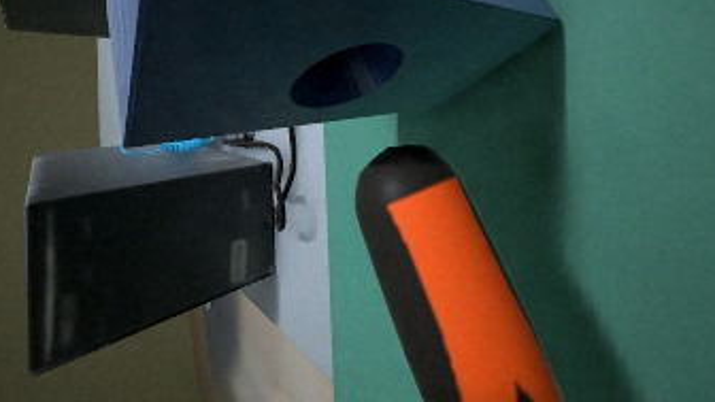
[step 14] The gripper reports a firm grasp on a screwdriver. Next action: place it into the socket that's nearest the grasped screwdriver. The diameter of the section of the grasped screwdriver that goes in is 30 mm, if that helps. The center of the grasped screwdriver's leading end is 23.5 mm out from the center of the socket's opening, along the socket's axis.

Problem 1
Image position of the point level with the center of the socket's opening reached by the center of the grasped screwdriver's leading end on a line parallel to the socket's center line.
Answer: (357, 76)
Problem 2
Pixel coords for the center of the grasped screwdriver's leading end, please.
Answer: (387, 147)
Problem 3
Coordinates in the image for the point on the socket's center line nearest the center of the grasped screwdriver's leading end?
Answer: (377, 150)
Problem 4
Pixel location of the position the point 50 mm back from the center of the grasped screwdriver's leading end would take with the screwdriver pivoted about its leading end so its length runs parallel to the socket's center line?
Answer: (472, 350)
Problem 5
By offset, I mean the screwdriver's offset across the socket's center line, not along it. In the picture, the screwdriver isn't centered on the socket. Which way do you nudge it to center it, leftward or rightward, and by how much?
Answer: Leftward, 3 mm
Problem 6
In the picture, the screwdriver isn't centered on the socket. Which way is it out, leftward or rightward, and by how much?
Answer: Rightward, 3 mm
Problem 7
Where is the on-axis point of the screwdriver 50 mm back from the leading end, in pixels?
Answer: (471, 345)
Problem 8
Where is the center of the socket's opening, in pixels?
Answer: (348, 79)
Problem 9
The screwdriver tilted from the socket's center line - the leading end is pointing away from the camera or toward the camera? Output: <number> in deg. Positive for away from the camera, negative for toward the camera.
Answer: -3
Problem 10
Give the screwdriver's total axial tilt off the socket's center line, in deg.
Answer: 3°
